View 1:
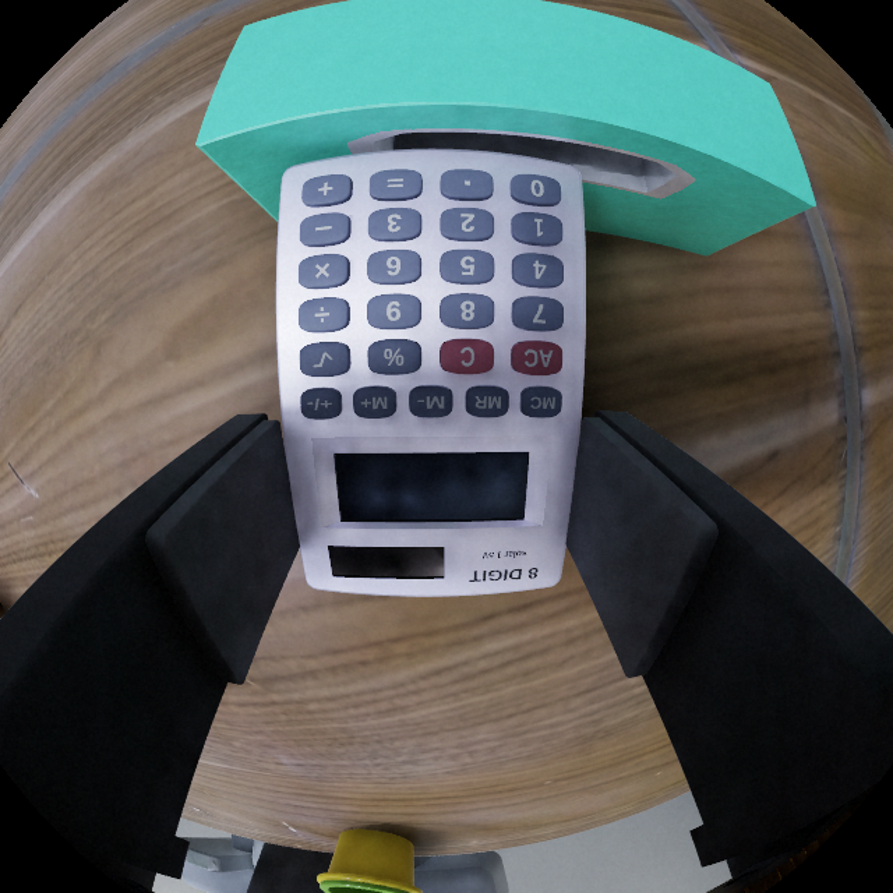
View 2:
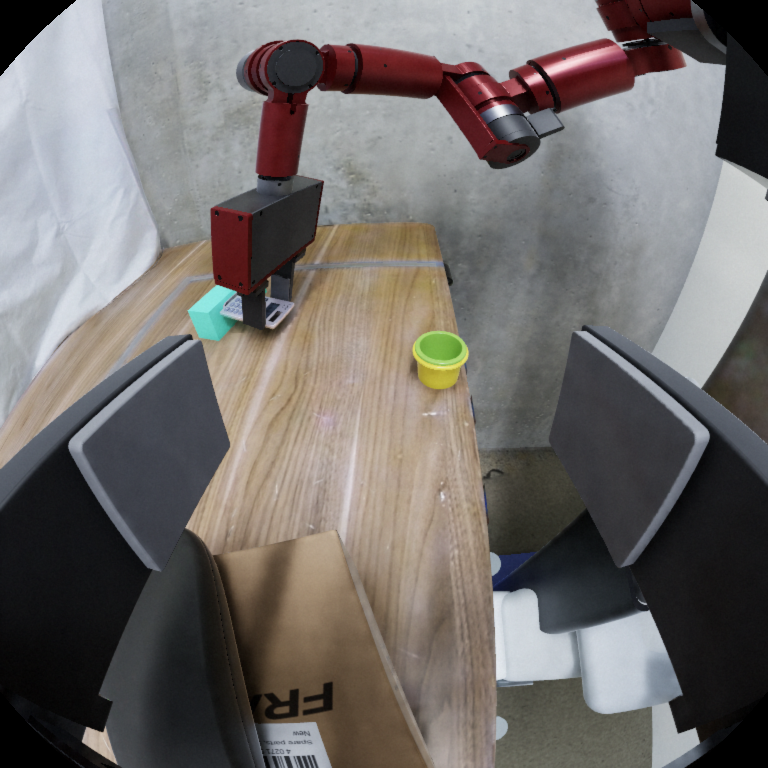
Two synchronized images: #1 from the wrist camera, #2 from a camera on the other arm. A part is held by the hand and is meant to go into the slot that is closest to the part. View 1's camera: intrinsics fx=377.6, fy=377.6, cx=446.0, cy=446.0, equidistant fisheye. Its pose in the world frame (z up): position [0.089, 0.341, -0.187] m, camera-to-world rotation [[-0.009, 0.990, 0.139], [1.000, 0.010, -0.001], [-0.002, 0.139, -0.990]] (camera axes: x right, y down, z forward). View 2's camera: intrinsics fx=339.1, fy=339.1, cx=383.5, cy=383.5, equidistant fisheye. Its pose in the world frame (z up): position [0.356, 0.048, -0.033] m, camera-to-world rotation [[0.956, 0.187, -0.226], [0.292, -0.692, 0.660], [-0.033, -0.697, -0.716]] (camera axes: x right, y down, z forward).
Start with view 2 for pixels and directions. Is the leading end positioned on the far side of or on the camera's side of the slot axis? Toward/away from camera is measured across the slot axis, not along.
Camera's side
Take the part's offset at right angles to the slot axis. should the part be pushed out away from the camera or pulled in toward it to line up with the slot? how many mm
pushed out away from the camera, 15.8 mm
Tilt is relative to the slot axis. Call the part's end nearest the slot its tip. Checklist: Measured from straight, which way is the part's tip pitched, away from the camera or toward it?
The tip is pitched 5° toward the camera.
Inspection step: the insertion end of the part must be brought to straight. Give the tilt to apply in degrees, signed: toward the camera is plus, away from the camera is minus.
-5°
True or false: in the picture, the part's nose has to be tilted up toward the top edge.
False
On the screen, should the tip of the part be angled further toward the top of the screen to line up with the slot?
No
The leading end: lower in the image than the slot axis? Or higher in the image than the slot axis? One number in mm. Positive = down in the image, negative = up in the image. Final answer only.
10.3
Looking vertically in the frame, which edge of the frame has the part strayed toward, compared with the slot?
The bottom edge
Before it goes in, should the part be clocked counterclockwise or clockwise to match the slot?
counterclockwise
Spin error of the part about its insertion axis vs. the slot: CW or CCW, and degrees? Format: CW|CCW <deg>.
CW 2
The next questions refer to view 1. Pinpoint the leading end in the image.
(432, 155)
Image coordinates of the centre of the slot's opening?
(532, 156)
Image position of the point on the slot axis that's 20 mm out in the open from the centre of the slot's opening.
(538, 245)
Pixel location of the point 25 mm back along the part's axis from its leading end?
(430, 279)
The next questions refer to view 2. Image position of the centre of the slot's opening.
(238, 296)
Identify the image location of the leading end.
(230, 303)
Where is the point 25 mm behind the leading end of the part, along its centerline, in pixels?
(245, 306)
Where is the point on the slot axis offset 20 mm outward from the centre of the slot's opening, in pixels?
(248, 297)
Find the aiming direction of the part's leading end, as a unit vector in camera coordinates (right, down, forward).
[-0.95, -0.27, 0.13]
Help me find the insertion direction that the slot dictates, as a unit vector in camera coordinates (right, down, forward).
[-0.96, -0.19, 0.23]
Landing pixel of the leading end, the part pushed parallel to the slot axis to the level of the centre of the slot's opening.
(229, 303)
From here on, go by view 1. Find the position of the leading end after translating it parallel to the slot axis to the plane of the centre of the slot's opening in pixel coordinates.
(432, 148)
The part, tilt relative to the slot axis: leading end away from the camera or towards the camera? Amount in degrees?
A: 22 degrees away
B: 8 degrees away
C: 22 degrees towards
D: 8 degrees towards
D
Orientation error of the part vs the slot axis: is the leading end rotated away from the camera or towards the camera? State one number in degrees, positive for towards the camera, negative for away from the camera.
8
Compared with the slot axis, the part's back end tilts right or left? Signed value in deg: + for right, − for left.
0
